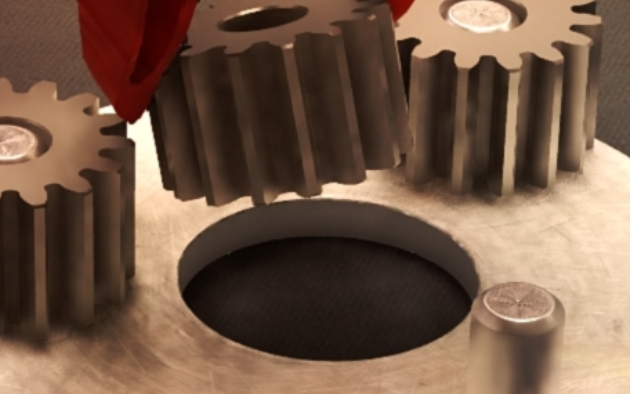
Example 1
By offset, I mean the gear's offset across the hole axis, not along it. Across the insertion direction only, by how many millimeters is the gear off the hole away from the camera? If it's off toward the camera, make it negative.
+6 mm

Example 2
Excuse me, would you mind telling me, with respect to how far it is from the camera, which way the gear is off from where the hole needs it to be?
Too far from the camera

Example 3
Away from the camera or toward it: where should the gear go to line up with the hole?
Toward it

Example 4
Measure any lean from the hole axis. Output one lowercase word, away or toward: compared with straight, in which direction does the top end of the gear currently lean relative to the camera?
away

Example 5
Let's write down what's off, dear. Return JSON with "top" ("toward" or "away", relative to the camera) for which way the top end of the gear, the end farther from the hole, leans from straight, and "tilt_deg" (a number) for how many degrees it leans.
{"top": "away", "tilt_deg": 14}

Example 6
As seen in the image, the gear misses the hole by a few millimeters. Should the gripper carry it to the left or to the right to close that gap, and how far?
To the right, 7 mm

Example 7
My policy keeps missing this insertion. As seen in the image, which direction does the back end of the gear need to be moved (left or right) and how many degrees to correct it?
Right, 11 degrees

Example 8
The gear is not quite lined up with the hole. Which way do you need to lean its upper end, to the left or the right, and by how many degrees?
To the right, 11°

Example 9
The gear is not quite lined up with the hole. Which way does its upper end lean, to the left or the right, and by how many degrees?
To the left, 11°
